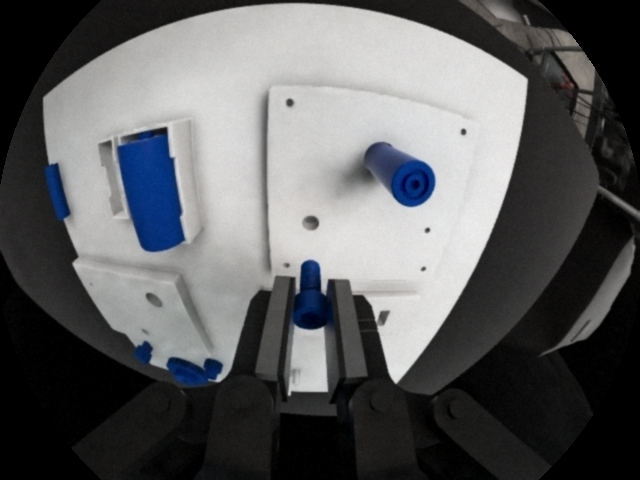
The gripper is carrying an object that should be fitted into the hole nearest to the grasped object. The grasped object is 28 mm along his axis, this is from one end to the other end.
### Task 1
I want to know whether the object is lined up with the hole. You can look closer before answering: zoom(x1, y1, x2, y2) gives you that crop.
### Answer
zoom(250, 200, 380, 330)
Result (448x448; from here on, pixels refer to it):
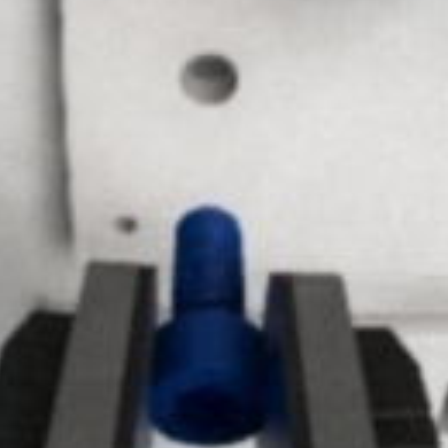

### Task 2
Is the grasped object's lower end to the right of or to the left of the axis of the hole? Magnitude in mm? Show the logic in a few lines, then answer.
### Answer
Leading end at (208, 232), hole at (208, 80)
Gap along the axis ≈ 31.5 mm
Pushed straight in, it lands at (210, 108)
Its miss has a component of 2.3 px to the right
Scale that way ≈ 6.38 px/mm
Offset = 2.3 / 6.38 = 0.4 mm
So: Right, 0.4 mm

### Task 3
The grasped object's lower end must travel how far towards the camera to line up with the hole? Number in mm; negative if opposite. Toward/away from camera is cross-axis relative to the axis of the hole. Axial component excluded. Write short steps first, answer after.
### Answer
Leading end at (208, 232), hole at (208, 80)
Gap along the axis ≈ 31.5 mm
Pushed straight in, it lands at (210, 108)
Its miss has a component of 28.0 px further from the camera
Scale that way ≈ 5.62 px/mm
Offset = 28.0 / 5.62 = 5.0 mm
So: 5.0
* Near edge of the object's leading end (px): (209, 206)
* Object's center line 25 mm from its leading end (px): (209, 387)
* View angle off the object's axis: 38°
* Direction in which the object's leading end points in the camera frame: [-0.03, -0.52, 0.85]
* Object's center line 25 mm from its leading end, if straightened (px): (207, 387)
